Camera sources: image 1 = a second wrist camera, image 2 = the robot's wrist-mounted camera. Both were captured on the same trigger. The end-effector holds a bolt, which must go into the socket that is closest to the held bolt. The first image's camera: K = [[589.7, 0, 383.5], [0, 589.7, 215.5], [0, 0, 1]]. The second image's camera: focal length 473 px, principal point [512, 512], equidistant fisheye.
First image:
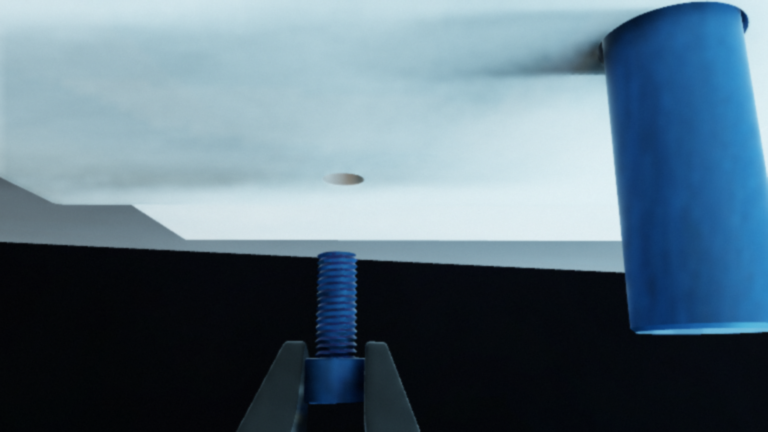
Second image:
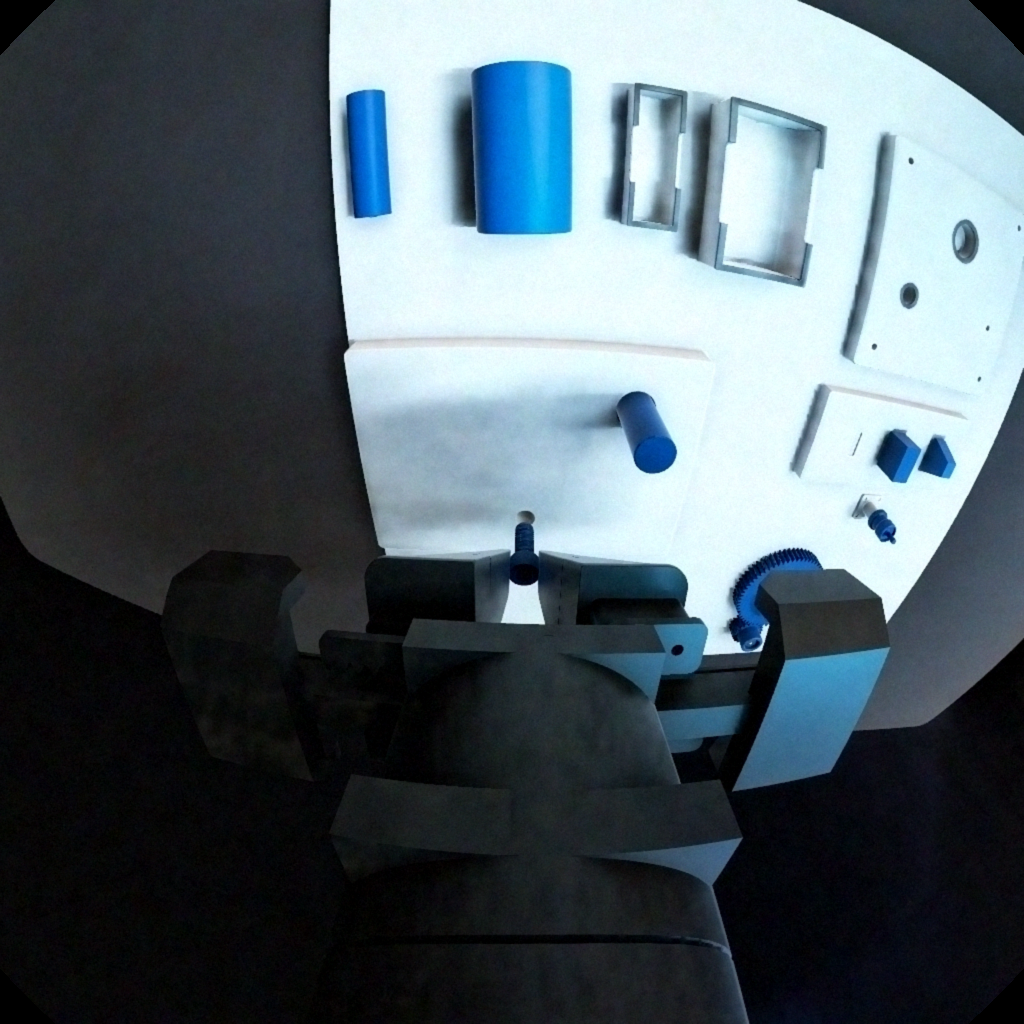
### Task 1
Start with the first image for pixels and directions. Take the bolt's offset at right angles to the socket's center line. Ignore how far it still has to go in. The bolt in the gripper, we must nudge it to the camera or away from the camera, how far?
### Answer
Away from the camera, 8.7 mm.
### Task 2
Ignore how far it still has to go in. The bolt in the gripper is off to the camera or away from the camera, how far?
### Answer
To the camera, 8.7 mm.
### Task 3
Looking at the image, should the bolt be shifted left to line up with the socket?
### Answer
No
